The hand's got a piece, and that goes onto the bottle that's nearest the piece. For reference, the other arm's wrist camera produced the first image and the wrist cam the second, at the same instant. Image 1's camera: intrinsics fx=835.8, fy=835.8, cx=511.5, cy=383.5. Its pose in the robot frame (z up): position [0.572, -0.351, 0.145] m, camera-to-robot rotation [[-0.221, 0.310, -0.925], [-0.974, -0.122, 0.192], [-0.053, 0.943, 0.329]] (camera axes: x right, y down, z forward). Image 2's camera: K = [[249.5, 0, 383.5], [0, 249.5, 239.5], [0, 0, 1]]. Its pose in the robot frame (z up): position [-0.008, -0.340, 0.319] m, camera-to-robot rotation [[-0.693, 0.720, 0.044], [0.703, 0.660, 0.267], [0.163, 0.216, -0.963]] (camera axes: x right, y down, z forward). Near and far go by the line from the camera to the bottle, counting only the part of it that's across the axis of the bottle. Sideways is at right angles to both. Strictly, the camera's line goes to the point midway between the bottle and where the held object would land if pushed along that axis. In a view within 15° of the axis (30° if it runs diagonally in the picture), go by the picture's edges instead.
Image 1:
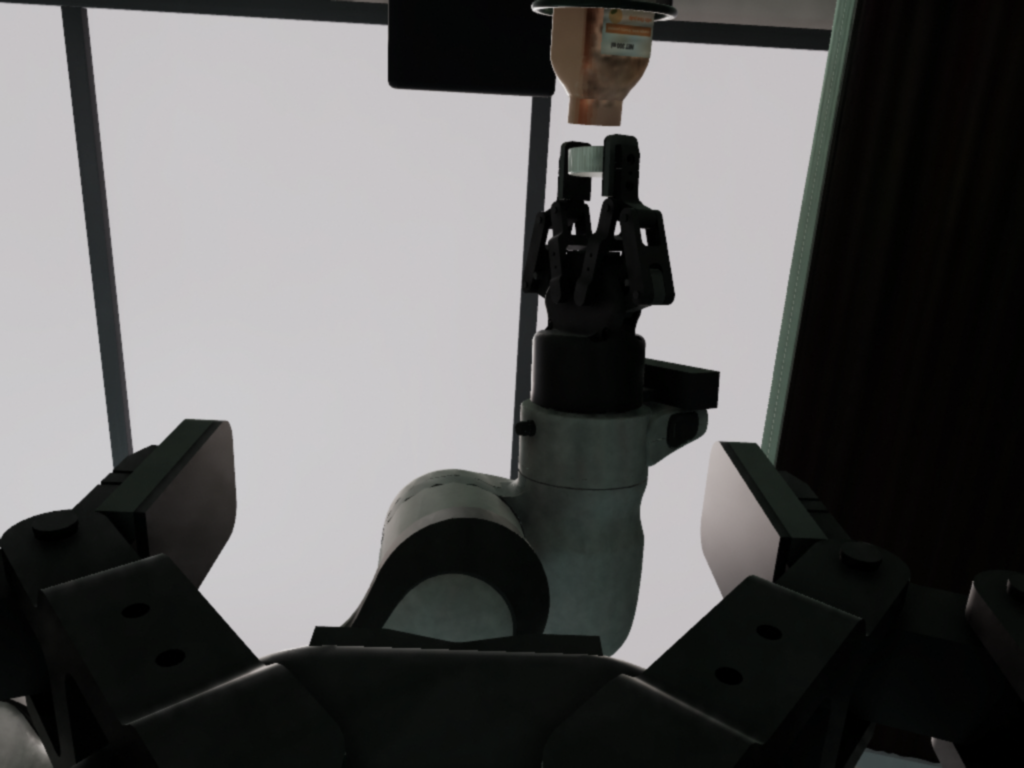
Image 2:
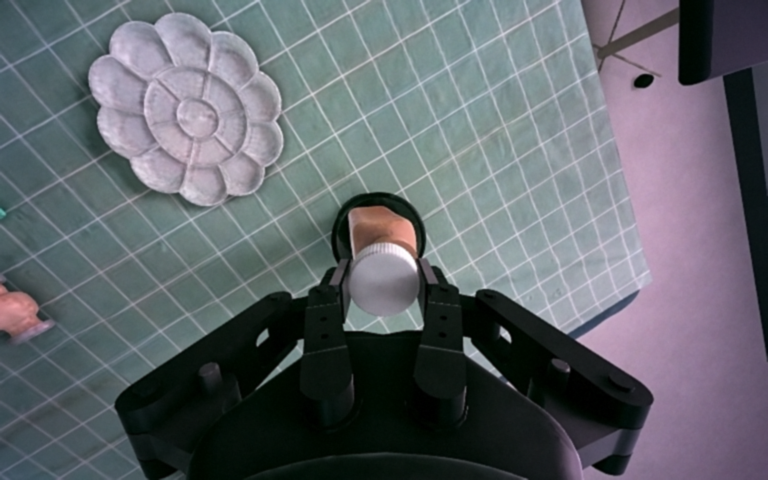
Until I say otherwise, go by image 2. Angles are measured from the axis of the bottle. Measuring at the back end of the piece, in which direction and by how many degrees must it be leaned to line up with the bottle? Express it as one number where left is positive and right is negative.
-10°
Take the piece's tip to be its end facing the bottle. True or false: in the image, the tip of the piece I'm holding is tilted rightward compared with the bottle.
True
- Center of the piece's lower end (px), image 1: (600, 149)
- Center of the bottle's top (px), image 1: (593, 124)
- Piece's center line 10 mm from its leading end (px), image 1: (599, 165)
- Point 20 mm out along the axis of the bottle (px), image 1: (591, 156)
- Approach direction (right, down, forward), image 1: [0.05, -0.94, -0.33]
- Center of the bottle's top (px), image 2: (394, 265)
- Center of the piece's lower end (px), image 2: (383, 274)
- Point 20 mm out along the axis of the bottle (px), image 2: (400, 275)
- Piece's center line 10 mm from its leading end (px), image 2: (383, 281)
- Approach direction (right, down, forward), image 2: [-0.16, -0.22, 0.96]
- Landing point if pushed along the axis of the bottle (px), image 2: (380, 266)
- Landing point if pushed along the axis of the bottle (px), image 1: (602, 125)
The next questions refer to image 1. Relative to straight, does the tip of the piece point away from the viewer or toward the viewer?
away
